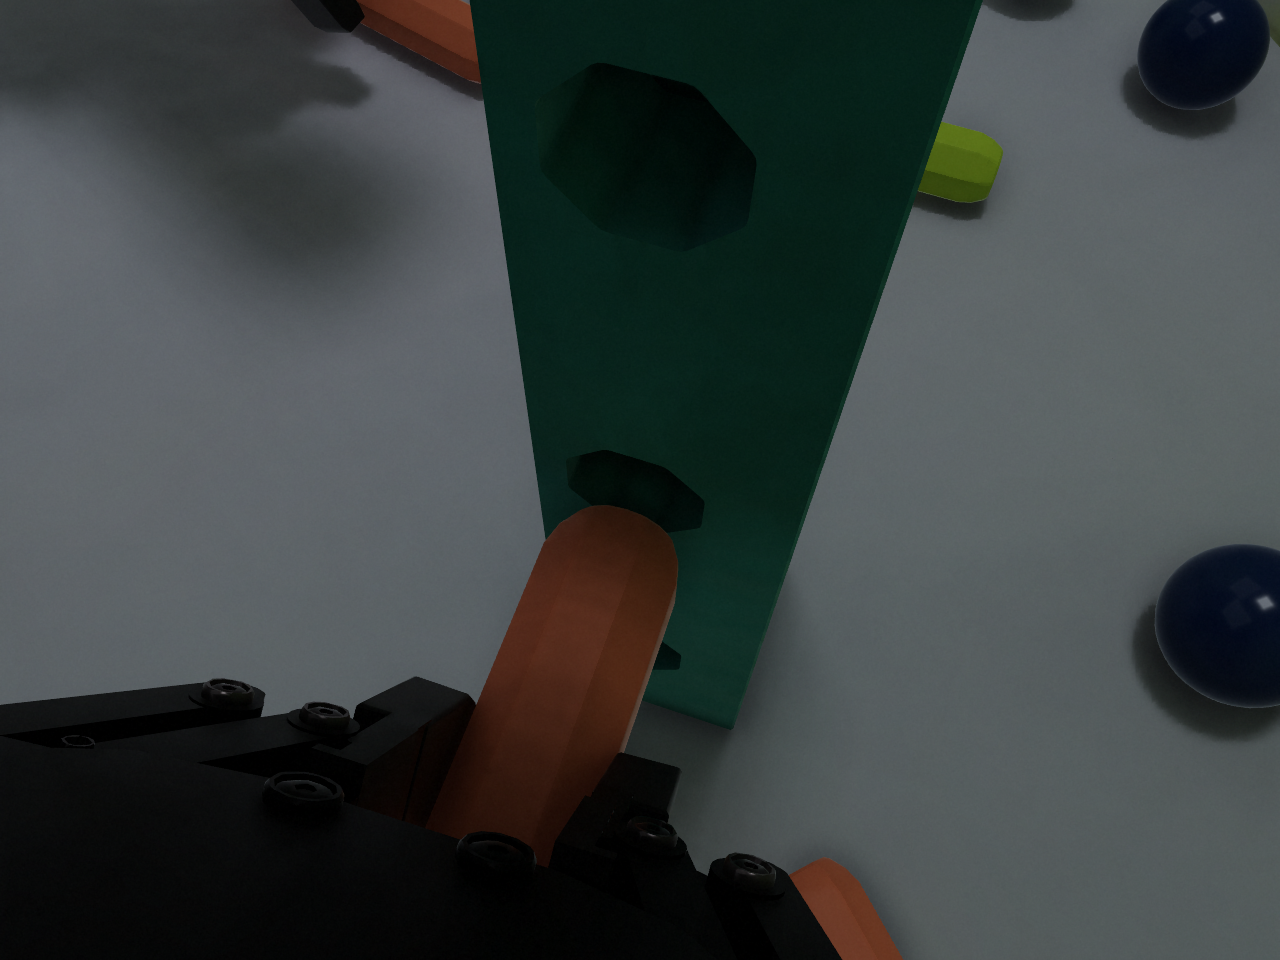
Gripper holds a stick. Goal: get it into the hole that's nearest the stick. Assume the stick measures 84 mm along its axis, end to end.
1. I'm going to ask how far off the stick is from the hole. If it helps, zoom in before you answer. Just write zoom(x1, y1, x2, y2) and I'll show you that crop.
zoom(360, 390, 900, 930)
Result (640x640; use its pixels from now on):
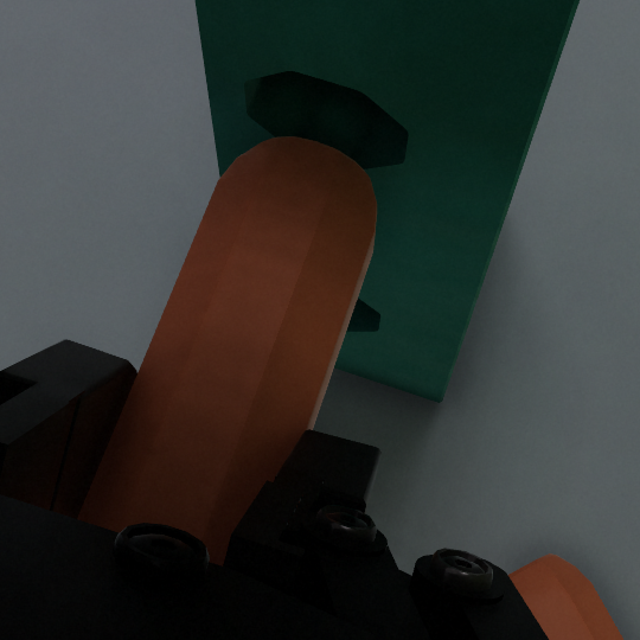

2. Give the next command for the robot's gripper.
Shift the stick 1 mm to the left and 3 mm nearer to the camera. Then slide it straight in.

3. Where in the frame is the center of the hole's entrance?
[325, 123]

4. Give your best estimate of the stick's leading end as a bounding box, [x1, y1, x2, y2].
[254, 130, 377, 199]

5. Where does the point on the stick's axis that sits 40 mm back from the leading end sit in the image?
[189, 498]

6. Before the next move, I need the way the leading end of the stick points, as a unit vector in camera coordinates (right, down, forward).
[0.32, -0.83, 0.45]

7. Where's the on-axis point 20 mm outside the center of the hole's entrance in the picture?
[266, 275]

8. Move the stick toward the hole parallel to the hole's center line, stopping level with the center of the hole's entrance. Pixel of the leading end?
[327, 134]

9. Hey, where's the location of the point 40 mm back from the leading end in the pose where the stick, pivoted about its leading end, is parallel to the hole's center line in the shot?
[188, 497]

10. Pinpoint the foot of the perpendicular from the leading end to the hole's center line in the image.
[312, 155]
